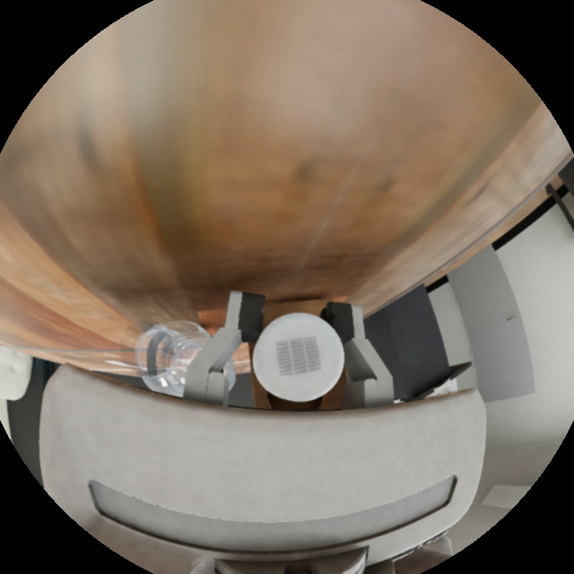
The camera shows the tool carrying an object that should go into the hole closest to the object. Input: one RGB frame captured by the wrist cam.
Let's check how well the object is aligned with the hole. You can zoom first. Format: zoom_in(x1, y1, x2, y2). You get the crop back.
zoom_in(170, 260, 390, 480)
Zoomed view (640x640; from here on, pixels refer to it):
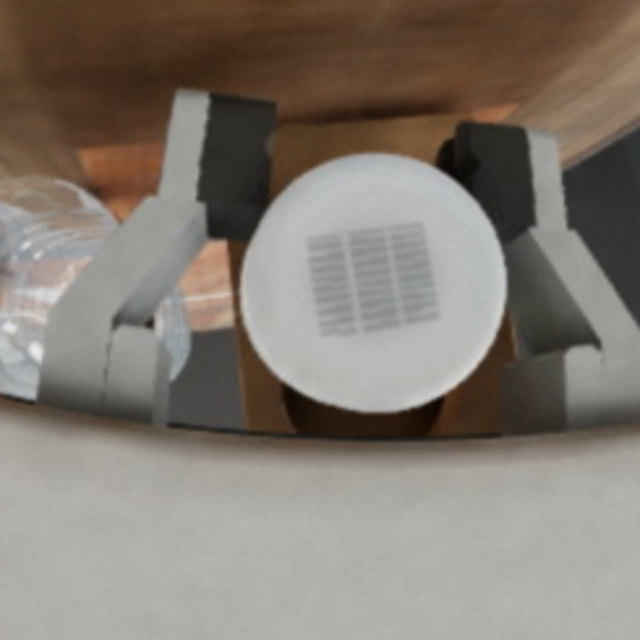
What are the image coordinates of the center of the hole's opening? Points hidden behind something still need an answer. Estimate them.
[372, 389]
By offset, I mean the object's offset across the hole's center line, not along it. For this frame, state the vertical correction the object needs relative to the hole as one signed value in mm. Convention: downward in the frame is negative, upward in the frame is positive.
-17.3 mm
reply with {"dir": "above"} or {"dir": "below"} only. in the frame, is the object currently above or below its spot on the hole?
{"dir": "above"}
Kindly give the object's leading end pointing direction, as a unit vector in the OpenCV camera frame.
[-0.17, 0.41, 0.90]
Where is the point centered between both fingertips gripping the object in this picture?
[363, 119]
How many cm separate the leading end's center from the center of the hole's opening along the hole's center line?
Can't tell exactly from nearly end-on: roughly 3.10 to 4.40 cm. A look from the side would help.
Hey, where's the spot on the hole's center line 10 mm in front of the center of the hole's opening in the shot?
[381, 393]
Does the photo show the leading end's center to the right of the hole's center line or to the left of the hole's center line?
left
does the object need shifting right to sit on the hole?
yes
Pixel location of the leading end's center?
[355, 292]
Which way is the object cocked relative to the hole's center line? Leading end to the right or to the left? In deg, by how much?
left, 4 degrees
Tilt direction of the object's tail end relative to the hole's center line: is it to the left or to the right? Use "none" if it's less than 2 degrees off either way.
right
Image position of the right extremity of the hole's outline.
[460, 385]
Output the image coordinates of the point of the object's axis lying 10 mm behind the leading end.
[369, 285]
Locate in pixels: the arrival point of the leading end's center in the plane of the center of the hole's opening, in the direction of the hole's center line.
[333, 304]
